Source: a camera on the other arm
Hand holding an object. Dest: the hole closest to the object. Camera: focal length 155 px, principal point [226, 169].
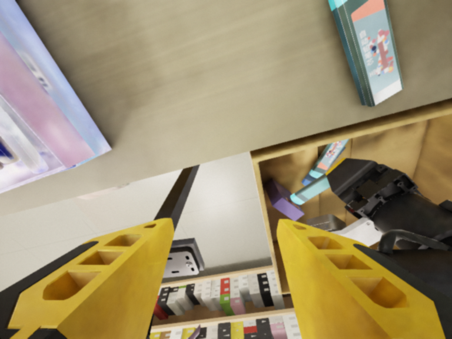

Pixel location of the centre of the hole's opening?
[292, 203]

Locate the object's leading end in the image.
[293, 201]

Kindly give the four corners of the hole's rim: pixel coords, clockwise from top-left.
[286, 198], [297, 205], [299, 208], [288, 200]

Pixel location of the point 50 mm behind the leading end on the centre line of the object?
[315, 187]

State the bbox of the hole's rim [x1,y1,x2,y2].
[286, 198, 299, 208]

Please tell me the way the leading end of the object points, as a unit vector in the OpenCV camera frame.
[-0.60, 0.61, 0.51]

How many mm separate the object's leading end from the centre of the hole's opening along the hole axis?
3.7 mm

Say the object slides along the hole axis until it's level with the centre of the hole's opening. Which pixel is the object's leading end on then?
[292, 202]

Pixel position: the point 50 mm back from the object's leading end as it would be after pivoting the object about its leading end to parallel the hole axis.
[313, 185]

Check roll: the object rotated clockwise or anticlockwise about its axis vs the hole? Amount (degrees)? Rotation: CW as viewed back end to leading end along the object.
Hard to tell from this view: probably between 2° clockwise and 27° anticlockwise. A closer look or another angle would help.

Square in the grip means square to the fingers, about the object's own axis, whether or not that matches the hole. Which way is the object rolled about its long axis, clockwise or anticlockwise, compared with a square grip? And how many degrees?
Hard to tell from this view: somewhere between 7° clockwise and 21° anticlockwise. A closer look or another angle would help.

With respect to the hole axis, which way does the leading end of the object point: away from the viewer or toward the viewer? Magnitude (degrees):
away, 8°
